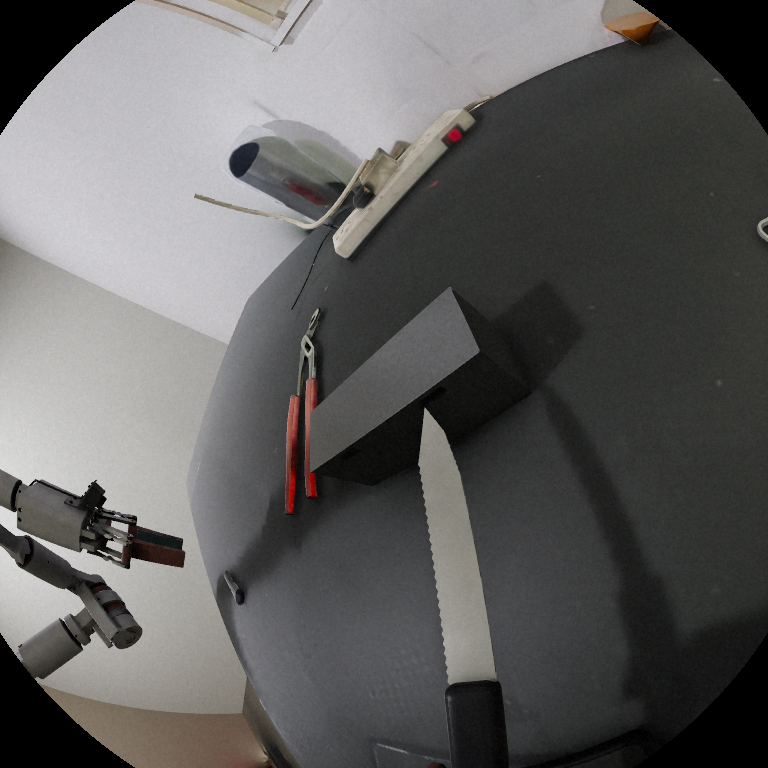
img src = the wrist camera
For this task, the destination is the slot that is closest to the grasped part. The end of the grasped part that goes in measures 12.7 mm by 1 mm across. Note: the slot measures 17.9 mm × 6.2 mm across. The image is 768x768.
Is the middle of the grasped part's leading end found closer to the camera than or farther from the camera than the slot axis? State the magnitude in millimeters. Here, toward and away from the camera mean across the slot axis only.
3.7 mm closer

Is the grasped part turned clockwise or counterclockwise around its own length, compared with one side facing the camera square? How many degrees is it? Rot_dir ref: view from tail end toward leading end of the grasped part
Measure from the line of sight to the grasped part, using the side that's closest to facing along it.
22° counterclockwise

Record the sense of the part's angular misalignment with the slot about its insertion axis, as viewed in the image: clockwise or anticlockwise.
clockwise

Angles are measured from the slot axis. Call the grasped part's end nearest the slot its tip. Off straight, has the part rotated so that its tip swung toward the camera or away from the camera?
Away from the camera

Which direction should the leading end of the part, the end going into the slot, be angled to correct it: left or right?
left

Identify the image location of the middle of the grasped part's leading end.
[425, 407]

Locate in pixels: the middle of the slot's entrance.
[430, 399]

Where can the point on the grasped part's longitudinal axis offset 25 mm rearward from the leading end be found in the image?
[435, 458]

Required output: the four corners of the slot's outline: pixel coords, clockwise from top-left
[411, 407], [440, 386], [449, 391], [420, 411]

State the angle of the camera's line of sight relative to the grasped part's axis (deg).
53

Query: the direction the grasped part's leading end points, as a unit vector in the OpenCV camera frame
[-0.08, -0.74, 0.67]

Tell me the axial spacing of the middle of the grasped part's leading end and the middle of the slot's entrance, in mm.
6.2

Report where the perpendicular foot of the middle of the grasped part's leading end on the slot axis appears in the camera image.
[433, 410]

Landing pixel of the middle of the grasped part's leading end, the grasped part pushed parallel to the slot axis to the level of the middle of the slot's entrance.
[422, 396]

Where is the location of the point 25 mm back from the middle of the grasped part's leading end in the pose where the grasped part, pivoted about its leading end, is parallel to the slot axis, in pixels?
[437, 460]

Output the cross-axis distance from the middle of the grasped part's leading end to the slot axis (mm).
4.8
